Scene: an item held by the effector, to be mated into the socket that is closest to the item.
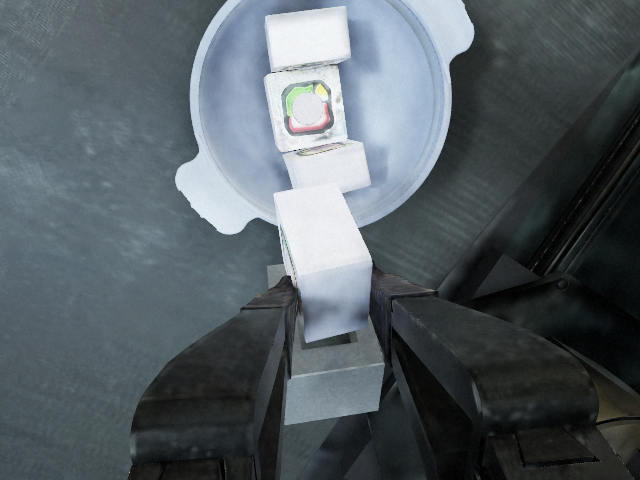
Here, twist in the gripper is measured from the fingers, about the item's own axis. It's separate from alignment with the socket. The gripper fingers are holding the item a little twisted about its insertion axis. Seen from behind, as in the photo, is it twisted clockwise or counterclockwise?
Counterclockwise

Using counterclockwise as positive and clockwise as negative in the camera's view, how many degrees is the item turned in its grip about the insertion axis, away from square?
+11°

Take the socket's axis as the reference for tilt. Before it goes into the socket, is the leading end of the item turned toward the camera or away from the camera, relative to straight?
away

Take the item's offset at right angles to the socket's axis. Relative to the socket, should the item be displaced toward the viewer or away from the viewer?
Away from the viewer

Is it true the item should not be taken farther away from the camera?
No

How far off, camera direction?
18.9 mm too close to the camera.

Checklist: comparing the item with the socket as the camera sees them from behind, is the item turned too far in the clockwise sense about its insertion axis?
No

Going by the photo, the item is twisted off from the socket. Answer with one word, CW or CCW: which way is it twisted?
CCW
